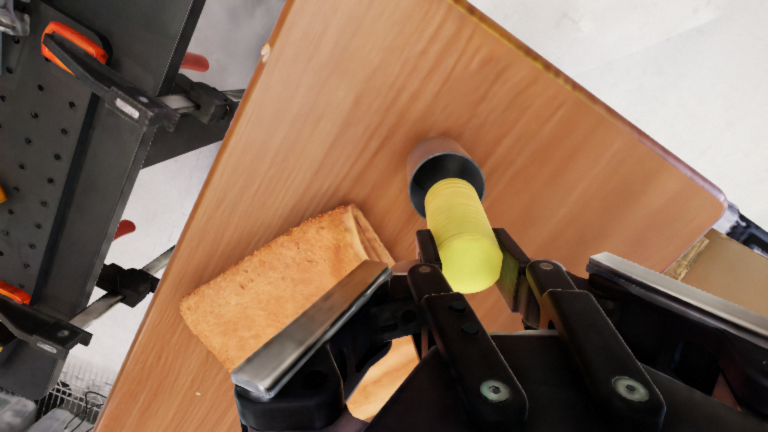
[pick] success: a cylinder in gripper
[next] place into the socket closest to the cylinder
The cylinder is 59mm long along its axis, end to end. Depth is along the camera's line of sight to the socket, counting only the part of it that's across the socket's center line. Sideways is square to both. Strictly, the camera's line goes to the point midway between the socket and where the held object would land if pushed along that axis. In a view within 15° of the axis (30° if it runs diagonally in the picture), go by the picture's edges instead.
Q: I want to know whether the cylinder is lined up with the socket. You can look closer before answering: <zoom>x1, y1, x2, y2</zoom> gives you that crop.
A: <zoom>350, 100, 560, 310</zoom>
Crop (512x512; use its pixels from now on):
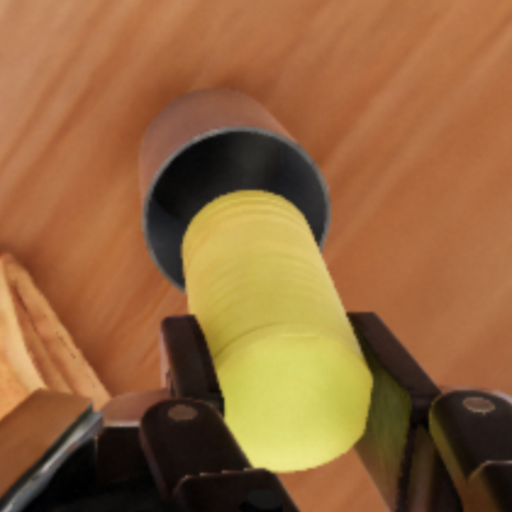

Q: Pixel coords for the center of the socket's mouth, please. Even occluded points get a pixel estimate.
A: [236, 219]

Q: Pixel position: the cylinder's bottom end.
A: [246, 248]

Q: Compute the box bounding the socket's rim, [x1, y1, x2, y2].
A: [147, 131, 325, 301]

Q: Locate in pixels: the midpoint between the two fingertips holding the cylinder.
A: [266, 359]

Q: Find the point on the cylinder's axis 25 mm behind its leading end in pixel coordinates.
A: [261, 304]

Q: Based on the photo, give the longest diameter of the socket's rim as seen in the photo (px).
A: 181

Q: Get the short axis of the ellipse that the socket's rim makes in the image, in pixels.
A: 168

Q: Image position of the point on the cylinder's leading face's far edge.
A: [267, 298]

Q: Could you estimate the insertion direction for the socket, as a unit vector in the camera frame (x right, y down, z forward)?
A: [0.04, -0.36, 0.93]

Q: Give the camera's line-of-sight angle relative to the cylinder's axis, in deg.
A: 28

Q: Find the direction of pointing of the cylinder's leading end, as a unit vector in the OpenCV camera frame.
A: [0.04, -0.49, 0.87]

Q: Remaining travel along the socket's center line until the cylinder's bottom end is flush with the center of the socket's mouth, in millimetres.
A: 4.8 mm

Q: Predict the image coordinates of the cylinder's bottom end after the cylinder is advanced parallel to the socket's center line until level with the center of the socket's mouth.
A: [243, 242]

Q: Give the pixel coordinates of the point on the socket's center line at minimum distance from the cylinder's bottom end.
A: [238, 225]

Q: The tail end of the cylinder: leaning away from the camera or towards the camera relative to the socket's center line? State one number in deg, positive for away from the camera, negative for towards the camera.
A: 8

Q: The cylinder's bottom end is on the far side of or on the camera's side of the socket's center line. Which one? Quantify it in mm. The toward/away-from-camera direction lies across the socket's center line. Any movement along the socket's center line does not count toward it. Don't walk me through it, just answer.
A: 5.9 mm to the far side

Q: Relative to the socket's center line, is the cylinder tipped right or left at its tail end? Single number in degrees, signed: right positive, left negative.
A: -4

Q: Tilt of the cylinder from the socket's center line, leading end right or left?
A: right

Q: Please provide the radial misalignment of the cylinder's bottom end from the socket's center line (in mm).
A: 5.9
